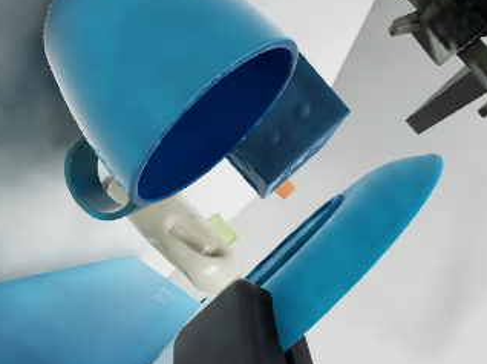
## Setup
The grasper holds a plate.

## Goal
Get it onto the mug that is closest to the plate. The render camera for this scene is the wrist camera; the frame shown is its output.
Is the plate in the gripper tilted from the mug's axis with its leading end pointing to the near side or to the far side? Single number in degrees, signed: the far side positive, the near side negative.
1
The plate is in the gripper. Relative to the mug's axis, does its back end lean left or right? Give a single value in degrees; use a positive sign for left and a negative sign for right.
-2
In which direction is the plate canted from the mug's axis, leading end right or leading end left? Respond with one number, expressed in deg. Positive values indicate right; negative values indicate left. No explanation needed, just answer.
-2
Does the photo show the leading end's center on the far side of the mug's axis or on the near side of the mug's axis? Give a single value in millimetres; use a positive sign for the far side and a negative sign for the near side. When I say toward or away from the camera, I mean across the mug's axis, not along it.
4.8
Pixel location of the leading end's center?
[271, 257]
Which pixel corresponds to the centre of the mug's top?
[218, 133]
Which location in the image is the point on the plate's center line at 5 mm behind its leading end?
[283, 269]
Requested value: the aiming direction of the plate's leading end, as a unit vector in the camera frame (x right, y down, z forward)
[-0.69, -0.72, -0.02]
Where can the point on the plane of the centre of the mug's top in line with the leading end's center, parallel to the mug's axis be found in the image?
[189, 167]
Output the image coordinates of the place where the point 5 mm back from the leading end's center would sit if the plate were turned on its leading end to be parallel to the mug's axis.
[282, 269]
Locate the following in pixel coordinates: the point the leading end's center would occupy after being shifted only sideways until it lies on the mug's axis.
[304, 228]
